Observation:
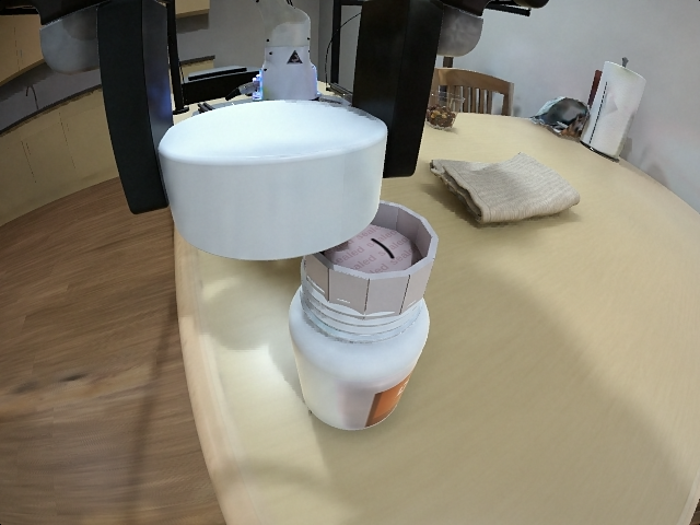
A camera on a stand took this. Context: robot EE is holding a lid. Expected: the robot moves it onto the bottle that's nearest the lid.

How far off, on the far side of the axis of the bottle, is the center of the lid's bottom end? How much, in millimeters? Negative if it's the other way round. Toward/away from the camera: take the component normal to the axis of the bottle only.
-10.7
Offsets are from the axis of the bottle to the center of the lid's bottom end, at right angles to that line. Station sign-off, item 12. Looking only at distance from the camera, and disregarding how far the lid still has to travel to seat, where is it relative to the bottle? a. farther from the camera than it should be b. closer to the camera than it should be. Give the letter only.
b
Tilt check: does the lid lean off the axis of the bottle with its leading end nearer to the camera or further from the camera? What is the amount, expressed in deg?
nearer, 1°
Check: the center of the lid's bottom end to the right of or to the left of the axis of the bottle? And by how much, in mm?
left, 23.3 mm
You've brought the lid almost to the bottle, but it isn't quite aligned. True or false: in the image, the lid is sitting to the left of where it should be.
True
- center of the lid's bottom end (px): [275, 195]
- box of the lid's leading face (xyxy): [174, 158, 378, 262]
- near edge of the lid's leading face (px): [254, 262]
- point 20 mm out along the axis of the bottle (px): [378, 163]
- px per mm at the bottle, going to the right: 3.6
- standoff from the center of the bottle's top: 16.9 mm
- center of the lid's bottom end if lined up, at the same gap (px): [376, 175]
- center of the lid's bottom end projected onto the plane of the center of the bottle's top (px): [282, 255]
